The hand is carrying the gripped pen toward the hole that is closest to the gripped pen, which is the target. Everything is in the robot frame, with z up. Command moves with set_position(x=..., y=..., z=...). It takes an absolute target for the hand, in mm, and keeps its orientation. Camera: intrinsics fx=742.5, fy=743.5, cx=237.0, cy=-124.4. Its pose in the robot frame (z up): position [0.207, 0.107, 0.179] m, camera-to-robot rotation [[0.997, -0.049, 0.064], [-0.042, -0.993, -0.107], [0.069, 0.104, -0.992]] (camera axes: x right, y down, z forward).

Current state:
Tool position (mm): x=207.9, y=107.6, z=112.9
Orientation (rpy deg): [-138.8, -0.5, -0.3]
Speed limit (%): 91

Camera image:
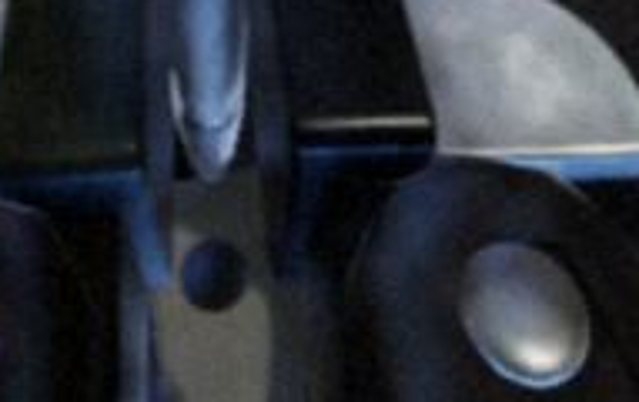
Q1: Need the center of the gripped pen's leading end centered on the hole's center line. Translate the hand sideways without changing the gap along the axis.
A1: set_position(x=207.9, y=105.0, z=116.9)
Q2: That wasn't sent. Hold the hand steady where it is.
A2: set_position(x=207.9, y=107.6, z=112.9)
